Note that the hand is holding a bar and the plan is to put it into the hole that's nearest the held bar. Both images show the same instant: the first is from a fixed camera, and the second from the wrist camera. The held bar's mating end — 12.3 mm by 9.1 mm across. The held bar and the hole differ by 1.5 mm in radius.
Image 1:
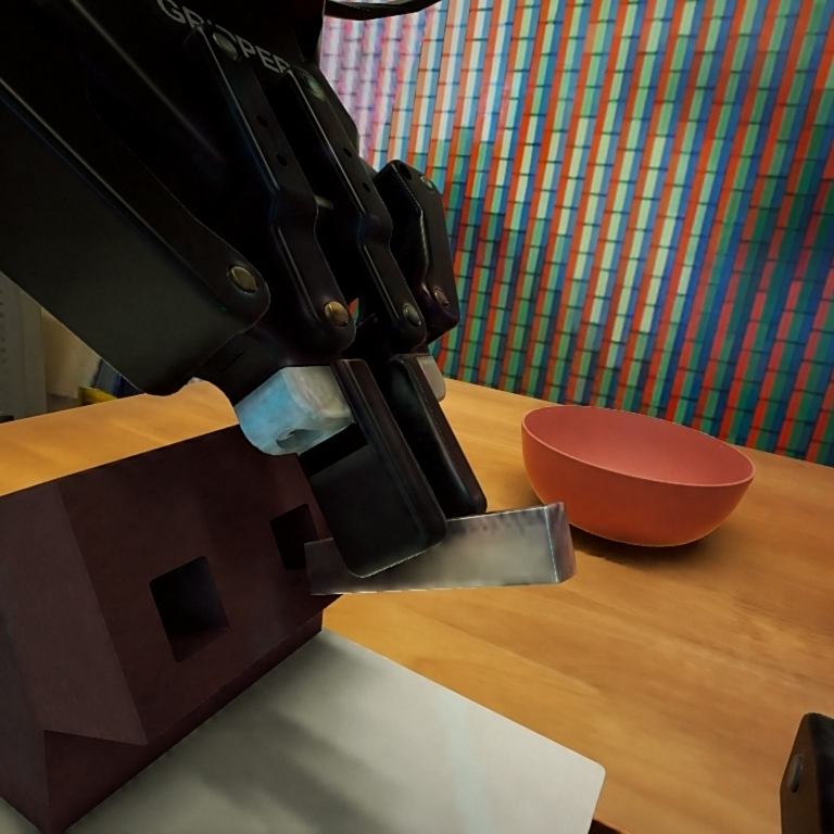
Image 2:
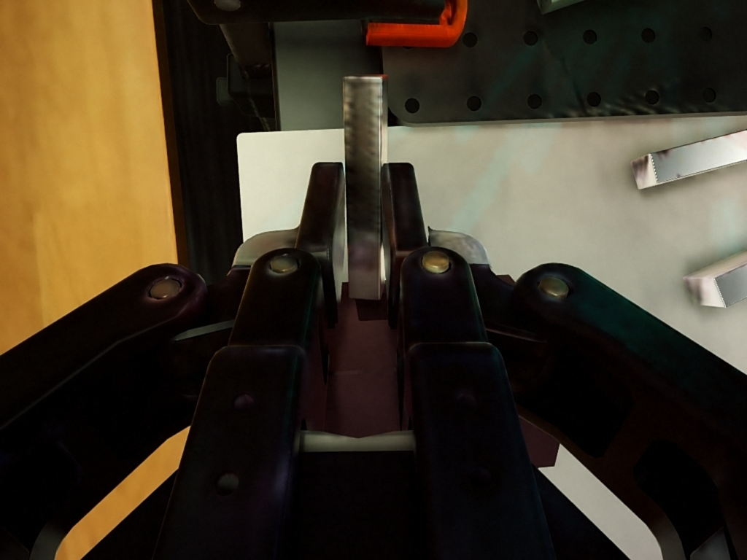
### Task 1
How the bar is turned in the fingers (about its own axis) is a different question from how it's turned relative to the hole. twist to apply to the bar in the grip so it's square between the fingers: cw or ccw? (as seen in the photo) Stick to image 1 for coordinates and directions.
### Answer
ccw
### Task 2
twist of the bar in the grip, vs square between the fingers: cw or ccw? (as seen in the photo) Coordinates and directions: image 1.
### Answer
cw
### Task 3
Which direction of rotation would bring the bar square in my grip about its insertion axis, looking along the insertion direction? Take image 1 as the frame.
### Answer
Counterclockwise
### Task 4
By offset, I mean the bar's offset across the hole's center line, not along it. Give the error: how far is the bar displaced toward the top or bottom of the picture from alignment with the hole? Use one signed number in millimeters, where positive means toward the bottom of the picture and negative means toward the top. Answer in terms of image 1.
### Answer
+5.2 mm
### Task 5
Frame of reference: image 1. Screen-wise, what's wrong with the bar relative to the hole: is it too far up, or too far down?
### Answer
It's too far down on the screen.
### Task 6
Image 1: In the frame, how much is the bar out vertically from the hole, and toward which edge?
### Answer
5.2 mm, toward the bottom edge
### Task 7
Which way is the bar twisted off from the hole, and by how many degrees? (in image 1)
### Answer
Clockwise, 14°
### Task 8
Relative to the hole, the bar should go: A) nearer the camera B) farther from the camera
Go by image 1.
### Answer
A
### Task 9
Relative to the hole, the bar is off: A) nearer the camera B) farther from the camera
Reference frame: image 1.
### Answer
B
